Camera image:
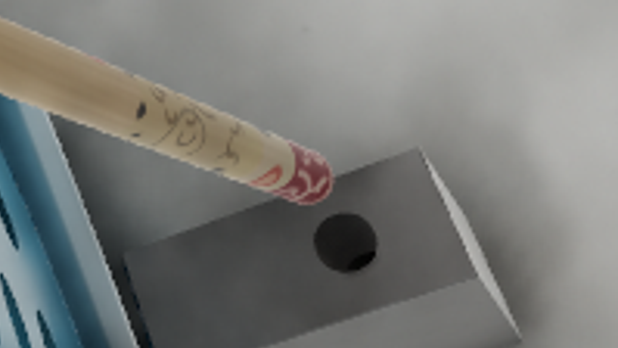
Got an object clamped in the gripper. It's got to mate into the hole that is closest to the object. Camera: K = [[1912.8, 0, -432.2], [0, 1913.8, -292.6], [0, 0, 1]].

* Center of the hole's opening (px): x=345, y=242
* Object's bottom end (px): x=309, y=178
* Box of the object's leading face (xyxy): [282, 151, 336, 205]
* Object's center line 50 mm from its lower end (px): x=161, y=119
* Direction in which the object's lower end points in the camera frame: [0.63, 0.31, 0.71]
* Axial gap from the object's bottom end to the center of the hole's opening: 13 mm
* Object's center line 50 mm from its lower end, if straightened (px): x=192, y=28
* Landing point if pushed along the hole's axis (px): x=335, y=211
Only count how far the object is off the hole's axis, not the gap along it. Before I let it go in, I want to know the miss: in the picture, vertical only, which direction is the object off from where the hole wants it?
Up
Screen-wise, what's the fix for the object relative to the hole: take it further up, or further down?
Take it further down on the screen.
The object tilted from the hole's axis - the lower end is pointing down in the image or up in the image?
Up
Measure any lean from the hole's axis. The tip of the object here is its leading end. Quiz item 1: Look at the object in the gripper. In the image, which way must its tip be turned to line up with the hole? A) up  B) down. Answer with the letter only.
B
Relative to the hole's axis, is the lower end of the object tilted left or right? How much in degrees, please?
Right, 7.1°
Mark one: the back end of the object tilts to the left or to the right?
left
